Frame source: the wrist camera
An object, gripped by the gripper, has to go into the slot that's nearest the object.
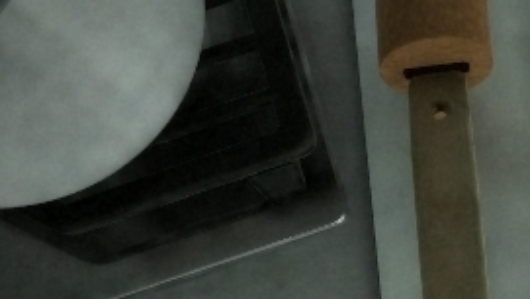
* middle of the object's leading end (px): (436, 75)
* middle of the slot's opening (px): (436, 70)
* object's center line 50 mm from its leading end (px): (445, 178)
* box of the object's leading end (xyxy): [411, 68, 461, 82]
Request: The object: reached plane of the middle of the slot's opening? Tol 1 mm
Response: yes
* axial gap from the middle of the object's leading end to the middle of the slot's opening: 0.7 mm
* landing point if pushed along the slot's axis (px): (436, 73)
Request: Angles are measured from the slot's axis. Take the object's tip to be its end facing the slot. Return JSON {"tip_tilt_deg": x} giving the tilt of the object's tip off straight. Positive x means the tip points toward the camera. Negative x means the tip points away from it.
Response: {"tip_tilt_deg": -9}
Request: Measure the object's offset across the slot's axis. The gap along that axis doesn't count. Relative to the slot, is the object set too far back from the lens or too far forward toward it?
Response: Too far back from the lens, 2.7 mm.
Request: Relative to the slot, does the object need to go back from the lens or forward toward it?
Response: Forward toward the lens, 2.7 mm.
